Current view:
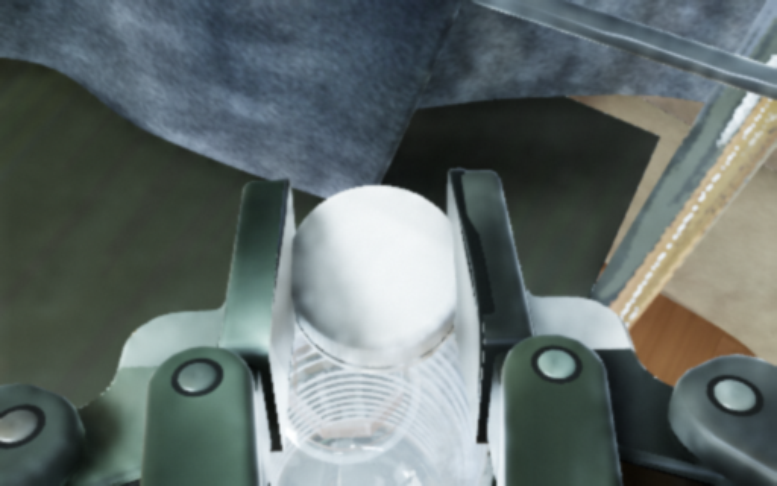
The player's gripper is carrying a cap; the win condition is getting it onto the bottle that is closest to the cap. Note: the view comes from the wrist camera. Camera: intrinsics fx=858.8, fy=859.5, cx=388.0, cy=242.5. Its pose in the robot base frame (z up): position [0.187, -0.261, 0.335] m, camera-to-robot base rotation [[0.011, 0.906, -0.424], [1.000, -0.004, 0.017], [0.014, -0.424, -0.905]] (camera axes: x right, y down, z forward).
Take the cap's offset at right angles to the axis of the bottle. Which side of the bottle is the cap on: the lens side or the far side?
the far side
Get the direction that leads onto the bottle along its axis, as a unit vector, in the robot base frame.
[0.00, 0.00, -1.00]
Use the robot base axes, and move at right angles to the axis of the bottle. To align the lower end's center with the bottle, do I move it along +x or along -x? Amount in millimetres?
+x, 7 mm
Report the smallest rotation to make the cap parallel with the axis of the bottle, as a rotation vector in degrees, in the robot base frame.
[-1, 0, 0]
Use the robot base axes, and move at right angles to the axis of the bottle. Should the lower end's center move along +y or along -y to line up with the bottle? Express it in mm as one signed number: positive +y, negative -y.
-6
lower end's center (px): (377, 291)
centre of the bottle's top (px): (344, 369)
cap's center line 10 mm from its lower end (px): (376, 266)
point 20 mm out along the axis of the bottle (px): (340, 333)
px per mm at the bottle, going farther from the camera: 5.2
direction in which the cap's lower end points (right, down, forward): [0.01, 0.42, 0.91]
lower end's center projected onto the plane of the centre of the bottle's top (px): (377, 334)
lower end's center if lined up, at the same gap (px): (339, 329)
